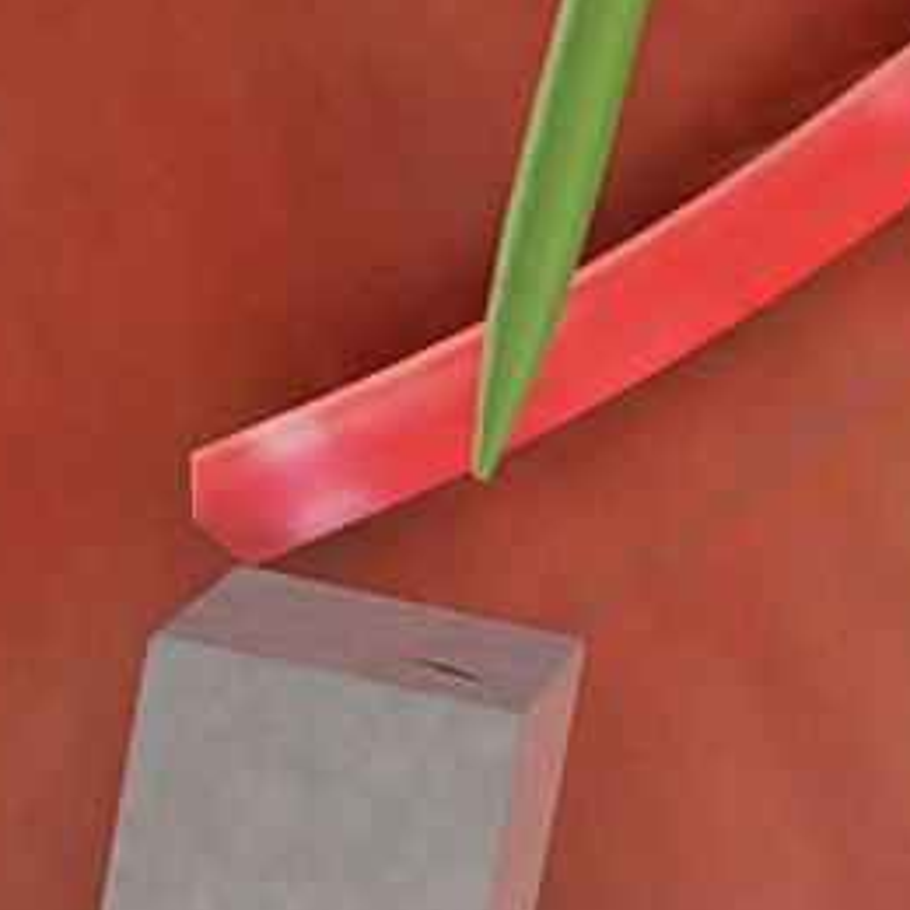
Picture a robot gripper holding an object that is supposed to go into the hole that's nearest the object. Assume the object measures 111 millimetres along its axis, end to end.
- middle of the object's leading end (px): (479,479)
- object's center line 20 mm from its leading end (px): (544,232)
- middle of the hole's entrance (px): (451,671)
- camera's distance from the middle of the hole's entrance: 51.0 cm
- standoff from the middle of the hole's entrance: 15.7 mm

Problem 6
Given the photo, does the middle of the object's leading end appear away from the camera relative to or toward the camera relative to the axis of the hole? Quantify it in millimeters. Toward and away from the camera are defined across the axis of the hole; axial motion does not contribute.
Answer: toward, 2.4 mm

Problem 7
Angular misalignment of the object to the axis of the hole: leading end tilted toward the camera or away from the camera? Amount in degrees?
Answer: away, 3 degrees
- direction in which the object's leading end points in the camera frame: [-0.26, 0.94, 0.23]
